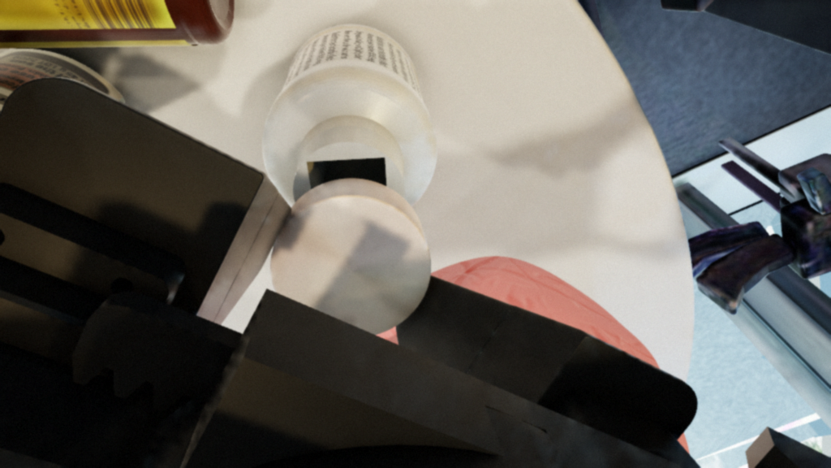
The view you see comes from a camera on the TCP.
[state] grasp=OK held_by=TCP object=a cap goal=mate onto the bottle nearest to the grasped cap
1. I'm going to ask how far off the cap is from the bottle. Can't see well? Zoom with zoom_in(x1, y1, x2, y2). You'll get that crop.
zoom_in(270, 100, 540, 370)
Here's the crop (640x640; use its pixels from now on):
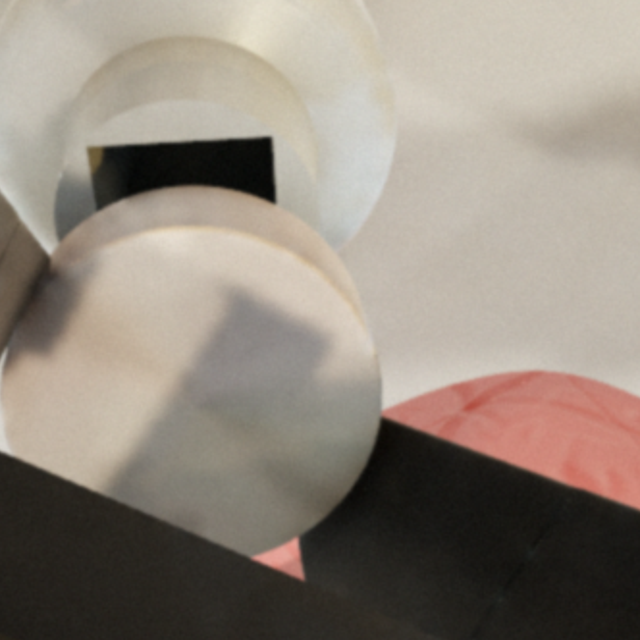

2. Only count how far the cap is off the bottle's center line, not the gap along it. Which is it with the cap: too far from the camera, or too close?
Too far from the camera, 10 mm.

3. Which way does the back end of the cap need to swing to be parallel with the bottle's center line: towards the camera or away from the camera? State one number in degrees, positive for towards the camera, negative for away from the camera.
-11

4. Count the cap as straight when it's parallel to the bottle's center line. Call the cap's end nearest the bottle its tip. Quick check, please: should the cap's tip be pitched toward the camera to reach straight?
Yes

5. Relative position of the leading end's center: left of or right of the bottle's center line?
Right

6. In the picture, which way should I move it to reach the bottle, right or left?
left

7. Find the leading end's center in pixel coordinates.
(196, 351)

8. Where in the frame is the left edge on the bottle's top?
(52, 216)

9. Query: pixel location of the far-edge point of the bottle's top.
(184, 333)

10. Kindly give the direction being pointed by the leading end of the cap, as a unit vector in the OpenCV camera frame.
[-0.10, -0.38, 0.92]

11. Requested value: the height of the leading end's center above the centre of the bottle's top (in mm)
12 mm

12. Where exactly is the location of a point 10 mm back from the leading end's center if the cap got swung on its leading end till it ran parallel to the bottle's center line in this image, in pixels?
(195, 404)

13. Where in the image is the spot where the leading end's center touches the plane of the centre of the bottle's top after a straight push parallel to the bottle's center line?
(198, 298)
